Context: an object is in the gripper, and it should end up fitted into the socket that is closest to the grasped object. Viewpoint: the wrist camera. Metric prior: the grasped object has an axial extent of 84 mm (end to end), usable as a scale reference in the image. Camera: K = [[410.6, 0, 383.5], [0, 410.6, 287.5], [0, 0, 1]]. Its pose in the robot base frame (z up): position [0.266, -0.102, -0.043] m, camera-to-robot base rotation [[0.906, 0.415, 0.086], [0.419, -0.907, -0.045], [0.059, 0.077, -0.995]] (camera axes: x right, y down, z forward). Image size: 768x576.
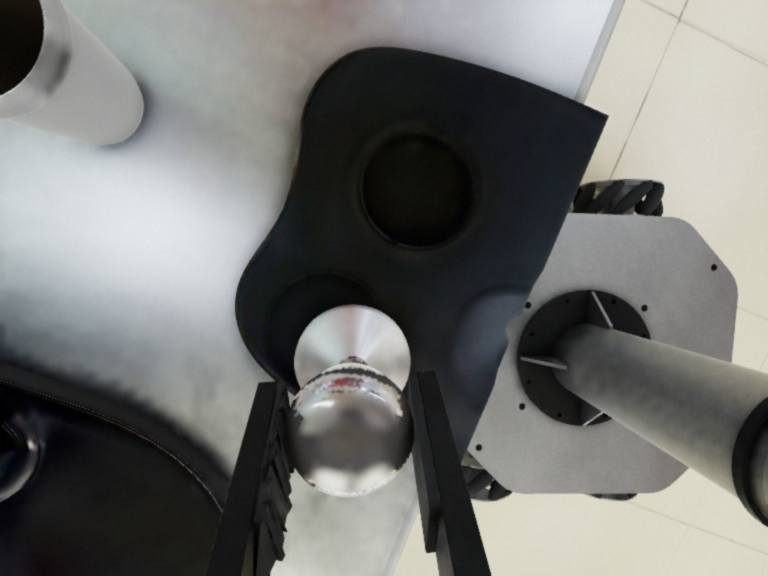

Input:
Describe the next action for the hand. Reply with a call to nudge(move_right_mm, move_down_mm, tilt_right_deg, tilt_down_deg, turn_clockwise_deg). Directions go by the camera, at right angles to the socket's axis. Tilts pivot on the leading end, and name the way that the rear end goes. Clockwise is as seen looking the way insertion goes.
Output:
nudge(-14.2, -12.0, 0, -4, 0)

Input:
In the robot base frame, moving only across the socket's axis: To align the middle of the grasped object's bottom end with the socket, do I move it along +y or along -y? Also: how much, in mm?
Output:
4.9 mm +y

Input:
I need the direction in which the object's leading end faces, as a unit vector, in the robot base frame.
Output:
[-0.03, 0.06, -1.00]

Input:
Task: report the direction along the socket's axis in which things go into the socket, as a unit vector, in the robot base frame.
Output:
[0.00, 0.00, -1.00]

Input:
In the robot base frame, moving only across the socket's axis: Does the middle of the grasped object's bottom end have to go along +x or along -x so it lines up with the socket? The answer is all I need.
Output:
-x
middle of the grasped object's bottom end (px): x=353, y=360
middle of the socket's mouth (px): x=326, y=333
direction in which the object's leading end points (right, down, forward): [-0.06, -0.15, 0.99]
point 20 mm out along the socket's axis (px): x=323, y=340

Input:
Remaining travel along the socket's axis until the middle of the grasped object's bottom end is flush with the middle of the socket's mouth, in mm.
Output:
Hard to tell from nearly end-on: roughly 0 to 14 mm. A look from the side would help.
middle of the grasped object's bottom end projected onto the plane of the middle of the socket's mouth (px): x=353, y=354
